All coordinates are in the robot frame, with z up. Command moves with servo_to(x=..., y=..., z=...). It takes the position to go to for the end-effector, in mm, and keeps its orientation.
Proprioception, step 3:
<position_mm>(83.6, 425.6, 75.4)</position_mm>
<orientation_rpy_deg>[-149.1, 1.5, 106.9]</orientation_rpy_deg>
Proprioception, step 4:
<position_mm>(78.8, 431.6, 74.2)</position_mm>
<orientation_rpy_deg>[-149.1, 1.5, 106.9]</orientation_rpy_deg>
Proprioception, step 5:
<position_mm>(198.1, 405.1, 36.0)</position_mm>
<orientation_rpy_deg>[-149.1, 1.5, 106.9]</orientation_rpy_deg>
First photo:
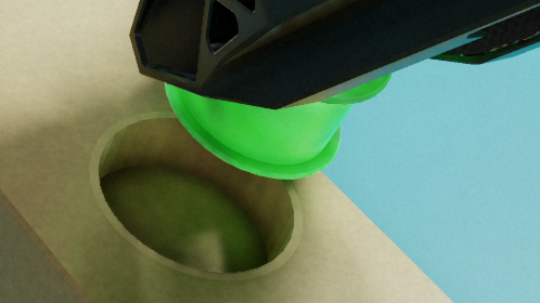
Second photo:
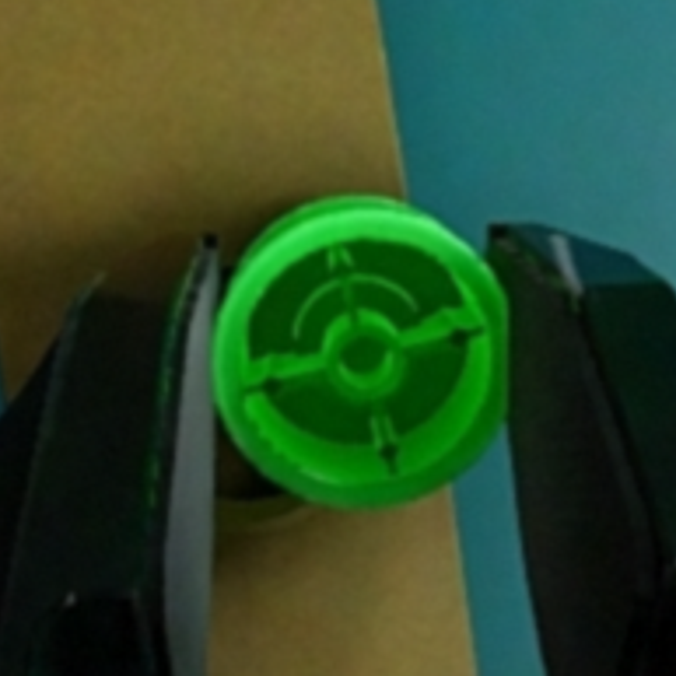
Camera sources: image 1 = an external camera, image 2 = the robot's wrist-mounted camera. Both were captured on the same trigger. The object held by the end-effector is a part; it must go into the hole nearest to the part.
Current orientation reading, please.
[-149.1, 1.5, 106.9]

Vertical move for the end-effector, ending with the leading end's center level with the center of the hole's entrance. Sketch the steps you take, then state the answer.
Now at (198.1, 405.1, 36.0)
Move by (0.0, 0.0, -5.6)
x: 198.1 + 0.0 = 198.1
y: 405.1 + 0.0 = 405.1
z: 36.0 - 5.6 = 30.4
Answer: servo_to(x=198.1, y=405.1, z=30.4)
